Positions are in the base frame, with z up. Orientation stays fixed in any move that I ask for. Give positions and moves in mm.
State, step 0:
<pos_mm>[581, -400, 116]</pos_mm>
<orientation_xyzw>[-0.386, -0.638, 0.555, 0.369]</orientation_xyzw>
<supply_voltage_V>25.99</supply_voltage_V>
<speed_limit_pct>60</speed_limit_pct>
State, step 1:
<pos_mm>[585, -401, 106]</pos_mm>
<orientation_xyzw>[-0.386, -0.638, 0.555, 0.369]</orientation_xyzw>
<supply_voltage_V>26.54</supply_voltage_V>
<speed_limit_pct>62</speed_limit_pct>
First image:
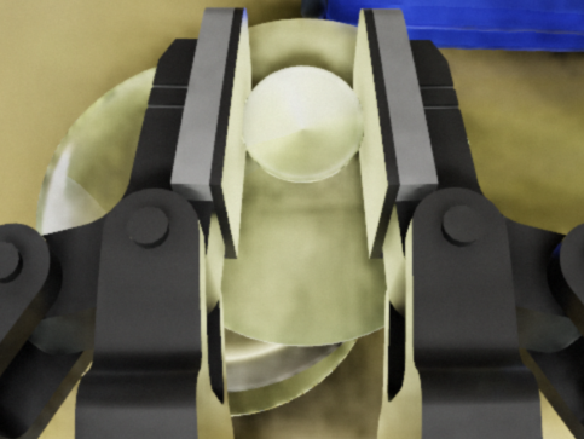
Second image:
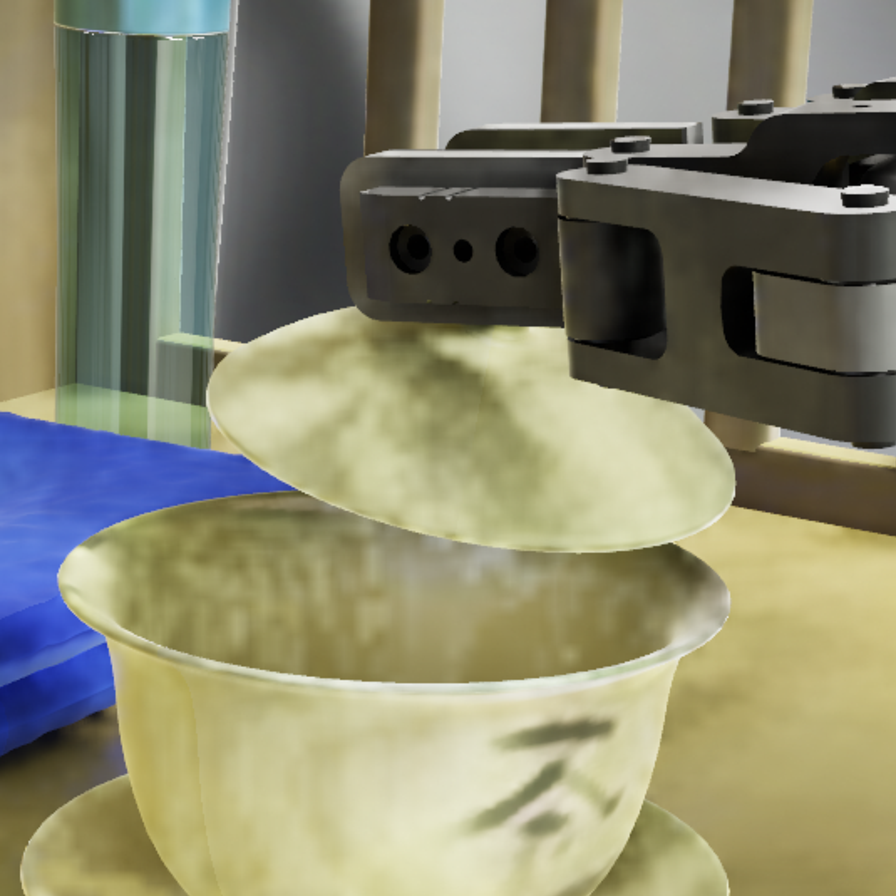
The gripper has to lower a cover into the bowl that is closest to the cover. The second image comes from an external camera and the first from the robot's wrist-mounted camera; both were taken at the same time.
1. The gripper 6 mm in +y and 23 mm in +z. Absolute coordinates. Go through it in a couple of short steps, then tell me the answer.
Now at [585, -401, 106]
Move by [0, 6, 23]
x: 585 + 0 = 585
y: -401 + 6 = -395
z: 106 + 23 = 129
So: [585, -395, 129]
